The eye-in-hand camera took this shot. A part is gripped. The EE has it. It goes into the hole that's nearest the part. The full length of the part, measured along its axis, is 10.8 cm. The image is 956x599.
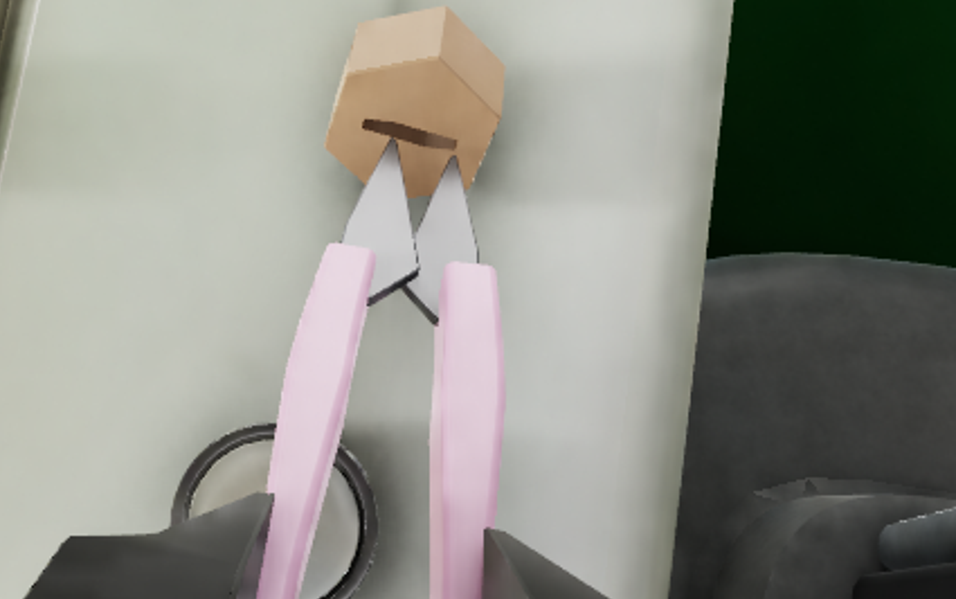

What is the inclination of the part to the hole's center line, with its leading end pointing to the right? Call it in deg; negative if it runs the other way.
0

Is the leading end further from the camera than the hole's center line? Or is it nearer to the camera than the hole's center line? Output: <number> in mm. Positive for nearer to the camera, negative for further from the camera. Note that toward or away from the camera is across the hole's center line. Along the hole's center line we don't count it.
0

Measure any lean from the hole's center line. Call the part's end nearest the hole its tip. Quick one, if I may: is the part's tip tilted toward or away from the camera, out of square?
Away

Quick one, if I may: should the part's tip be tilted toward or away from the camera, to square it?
Toward
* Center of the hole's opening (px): [409, 134]
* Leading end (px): [423, 149]
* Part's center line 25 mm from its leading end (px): [411, 242]
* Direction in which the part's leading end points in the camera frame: [0.17, -0.65, 0.74]
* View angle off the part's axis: 29°
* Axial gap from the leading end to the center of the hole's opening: 3 mm
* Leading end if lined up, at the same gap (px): [407, 147]
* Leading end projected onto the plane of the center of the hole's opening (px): [425, 136]
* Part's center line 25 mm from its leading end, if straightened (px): [406, 259]
